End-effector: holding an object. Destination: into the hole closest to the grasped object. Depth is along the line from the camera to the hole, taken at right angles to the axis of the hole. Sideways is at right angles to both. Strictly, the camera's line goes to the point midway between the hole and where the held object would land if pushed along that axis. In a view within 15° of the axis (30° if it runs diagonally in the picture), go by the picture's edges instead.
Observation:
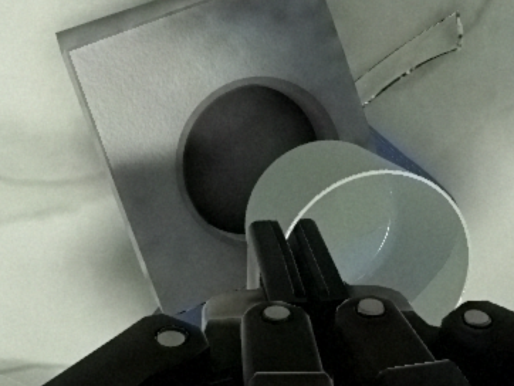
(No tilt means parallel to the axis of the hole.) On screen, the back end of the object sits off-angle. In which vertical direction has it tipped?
Down

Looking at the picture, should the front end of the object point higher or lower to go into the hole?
lower

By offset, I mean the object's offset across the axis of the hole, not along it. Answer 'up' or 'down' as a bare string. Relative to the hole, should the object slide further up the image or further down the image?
up

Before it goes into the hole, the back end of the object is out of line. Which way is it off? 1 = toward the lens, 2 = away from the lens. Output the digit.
1

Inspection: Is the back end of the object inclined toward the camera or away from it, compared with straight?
The back end is inclined 2.9° toward the camera.

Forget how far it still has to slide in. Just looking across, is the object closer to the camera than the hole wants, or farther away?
farther away

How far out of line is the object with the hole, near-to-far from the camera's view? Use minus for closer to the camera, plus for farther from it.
+18.3 mm

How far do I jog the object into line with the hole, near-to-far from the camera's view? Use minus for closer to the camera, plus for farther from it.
-18.3 mm
